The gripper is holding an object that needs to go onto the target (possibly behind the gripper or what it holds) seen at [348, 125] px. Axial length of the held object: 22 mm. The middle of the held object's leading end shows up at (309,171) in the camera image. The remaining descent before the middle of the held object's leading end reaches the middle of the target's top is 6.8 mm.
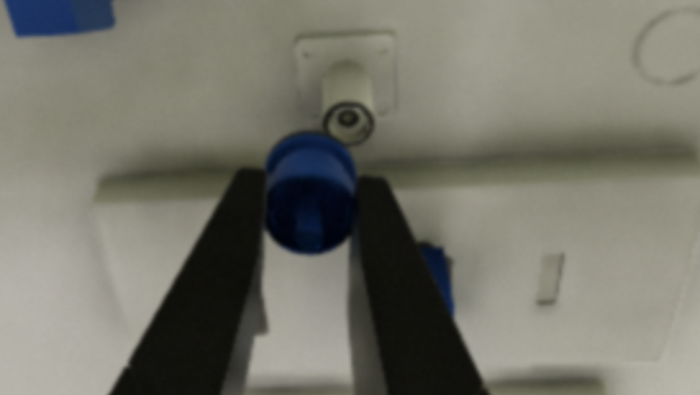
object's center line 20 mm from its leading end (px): (309,232)
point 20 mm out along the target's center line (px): (351,199)
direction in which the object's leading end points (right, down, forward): [0.01, -0.43, 0.90]
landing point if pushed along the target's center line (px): (310,148)
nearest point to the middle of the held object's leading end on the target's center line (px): (349,148)

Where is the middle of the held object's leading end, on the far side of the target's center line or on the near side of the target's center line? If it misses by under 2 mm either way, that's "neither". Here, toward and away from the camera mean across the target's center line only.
far side

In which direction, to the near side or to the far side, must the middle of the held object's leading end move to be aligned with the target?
near side

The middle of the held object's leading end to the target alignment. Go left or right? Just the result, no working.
right

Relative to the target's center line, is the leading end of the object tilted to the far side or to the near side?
far side

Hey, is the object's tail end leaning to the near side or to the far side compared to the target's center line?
near side
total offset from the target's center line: 7.7 mm
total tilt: 11 degrees
